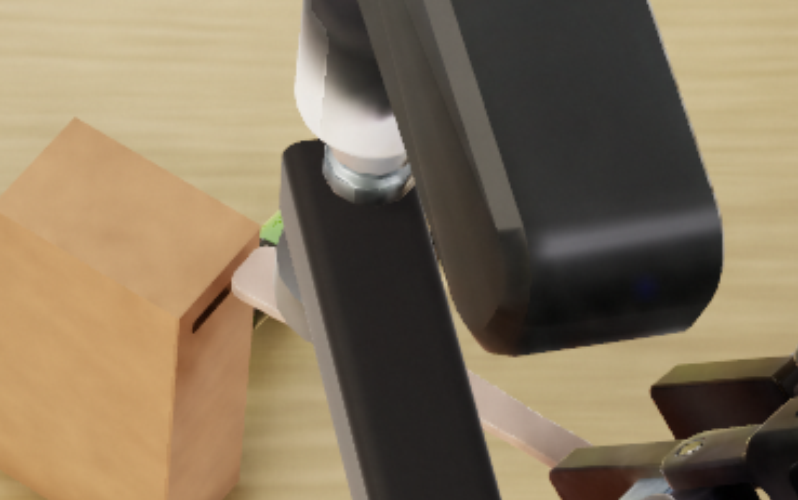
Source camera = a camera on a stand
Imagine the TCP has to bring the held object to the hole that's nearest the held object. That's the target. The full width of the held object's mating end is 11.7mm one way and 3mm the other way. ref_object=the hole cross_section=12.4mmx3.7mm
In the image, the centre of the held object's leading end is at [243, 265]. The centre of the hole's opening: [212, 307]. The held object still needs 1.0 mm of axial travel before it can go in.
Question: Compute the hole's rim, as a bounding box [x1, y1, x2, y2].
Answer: [191, 280, 232, 333]
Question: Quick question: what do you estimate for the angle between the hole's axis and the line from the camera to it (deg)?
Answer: 72°
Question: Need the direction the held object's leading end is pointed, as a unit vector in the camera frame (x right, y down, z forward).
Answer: [-0.81, -0.49, 0.32]
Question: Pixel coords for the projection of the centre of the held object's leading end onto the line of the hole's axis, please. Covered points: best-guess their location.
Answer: [217, 309]
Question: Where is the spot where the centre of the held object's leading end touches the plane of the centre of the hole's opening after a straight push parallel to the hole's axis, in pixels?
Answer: [238, 262]
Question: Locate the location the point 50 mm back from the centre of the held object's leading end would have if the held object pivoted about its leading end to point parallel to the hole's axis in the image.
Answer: [480, 404]
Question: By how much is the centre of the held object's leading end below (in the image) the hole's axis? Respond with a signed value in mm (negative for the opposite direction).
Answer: -9.1
